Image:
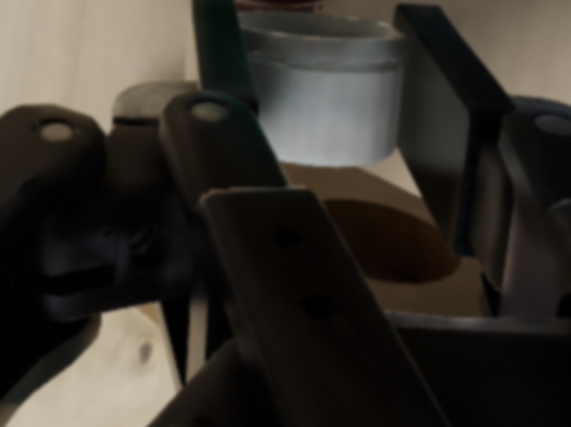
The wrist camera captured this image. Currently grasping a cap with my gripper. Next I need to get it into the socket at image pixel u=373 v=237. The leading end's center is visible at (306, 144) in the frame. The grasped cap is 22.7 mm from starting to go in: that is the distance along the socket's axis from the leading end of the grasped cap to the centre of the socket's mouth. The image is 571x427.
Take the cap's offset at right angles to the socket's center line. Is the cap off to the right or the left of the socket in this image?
The left
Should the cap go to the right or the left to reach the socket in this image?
The right
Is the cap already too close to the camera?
Yes
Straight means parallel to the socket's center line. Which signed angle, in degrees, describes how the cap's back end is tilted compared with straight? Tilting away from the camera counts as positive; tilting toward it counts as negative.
+6.6°
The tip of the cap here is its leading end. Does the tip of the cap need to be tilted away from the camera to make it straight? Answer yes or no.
yes
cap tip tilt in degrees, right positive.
3.6
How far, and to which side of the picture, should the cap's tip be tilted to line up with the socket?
3.6° to the left
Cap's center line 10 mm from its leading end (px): (309, 83)
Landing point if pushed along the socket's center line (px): (293, 276)
